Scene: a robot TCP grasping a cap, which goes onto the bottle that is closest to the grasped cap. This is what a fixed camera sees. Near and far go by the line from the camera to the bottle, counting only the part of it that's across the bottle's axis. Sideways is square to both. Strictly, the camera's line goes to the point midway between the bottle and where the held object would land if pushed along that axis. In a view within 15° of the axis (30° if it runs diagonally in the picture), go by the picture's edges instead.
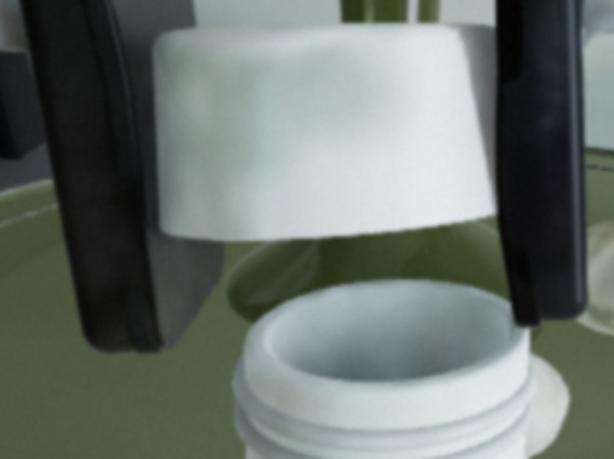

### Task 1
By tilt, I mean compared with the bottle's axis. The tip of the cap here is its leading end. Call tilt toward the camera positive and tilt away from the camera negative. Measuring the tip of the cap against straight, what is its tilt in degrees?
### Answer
+12.3°

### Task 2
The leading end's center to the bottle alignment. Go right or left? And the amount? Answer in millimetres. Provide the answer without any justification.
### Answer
right, 3.9 mm

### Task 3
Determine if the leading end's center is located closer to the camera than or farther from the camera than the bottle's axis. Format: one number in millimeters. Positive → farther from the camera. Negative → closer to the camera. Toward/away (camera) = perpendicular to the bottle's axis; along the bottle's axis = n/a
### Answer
-1.6

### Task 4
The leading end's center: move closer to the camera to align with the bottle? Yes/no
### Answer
no

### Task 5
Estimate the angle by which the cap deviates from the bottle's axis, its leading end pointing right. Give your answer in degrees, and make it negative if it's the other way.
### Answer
2.7

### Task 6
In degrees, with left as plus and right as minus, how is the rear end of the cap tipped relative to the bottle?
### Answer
+2.7°
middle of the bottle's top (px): (392, 327)
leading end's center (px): (348, 214)
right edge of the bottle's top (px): (530, 318)
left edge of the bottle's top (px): (243, 336)
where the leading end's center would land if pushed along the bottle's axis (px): (348, 336)
